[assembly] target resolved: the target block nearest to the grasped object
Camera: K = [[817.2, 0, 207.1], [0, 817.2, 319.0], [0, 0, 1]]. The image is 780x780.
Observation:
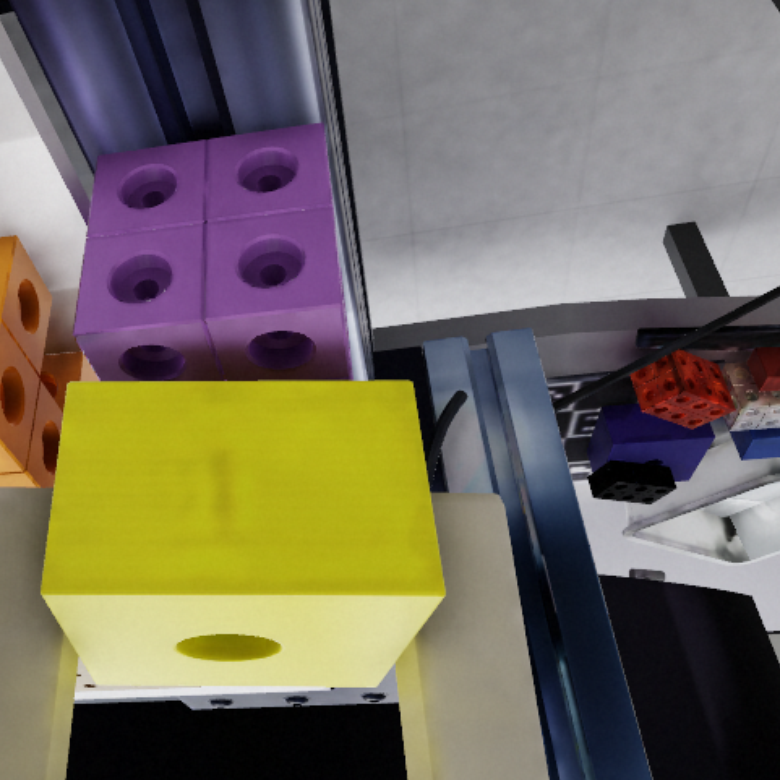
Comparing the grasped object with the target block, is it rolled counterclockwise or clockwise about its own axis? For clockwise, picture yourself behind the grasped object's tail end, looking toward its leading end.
clockwise

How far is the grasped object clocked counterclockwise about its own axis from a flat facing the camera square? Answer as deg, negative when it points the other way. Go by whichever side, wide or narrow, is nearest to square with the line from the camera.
-1

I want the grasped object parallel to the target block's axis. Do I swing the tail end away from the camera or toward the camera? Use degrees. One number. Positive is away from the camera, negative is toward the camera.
-1

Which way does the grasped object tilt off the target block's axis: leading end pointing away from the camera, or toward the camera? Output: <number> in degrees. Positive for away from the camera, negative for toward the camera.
-1

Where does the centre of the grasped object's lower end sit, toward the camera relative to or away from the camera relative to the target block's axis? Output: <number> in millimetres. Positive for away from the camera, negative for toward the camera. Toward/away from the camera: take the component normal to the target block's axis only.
-2.3

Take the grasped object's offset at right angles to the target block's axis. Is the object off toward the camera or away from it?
toward

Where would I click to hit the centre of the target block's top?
[237, 418]

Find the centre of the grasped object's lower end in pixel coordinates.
[237, 460]

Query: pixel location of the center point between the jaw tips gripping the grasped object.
[236, 524]

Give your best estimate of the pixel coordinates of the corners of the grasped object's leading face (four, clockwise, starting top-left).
[66, 379], [413, 379], [363, 520], [109, 519]

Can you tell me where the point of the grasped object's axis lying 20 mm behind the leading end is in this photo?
[238, 580]

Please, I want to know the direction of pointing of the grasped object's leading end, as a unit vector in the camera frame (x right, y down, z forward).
[0.01, -0.82, 0.58]

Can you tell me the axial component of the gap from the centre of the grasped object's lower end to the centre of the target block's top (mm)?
9.3

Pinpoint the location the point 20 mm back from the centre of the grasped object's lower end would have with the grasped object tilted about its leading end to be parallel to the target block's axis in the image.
[238, 579]

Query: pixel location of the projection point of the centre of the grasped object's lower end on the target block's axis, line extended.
[238, 466]

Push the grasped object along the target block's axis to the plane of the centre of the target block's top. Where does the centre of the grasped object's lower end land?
[236, 411]
